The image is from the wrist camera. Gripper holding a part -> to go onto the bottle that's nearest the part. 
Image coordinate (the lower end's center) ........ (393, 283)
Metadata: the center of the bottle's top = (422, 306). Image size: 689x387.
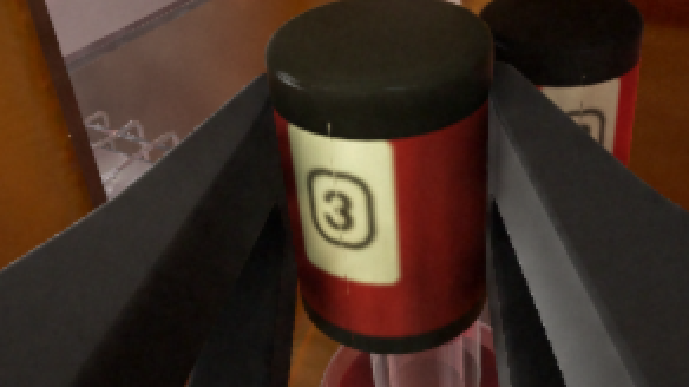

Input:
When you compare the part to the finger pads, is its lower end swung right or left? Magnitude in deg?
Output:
0 degrees
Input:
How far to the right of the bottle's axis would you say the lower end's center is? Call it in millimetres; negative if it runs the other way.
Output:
-3
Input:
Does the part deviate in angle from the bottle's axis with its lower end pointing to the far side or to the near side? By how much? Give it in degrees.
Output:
1 degree to the near side
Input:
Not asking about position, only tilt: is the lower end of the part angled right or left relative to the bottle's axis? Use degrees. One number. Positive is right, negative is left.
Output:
-1
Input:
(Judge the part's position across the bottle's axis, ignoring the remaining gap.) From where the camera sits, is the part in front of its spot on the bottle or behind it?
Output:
behind
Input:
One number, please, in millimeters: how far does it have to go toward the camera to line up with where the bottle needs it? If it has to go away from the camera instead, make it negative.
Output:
+1 mm
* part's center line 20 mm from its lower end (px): (383, 137)
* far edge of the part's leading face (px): (390, 226)
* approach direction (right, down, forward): [0.11, 0.86, 0.50]
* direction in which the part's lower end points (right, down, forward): [0.09, 0.87, 0.49]
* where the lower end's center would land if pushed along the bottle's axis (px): (394, 298)
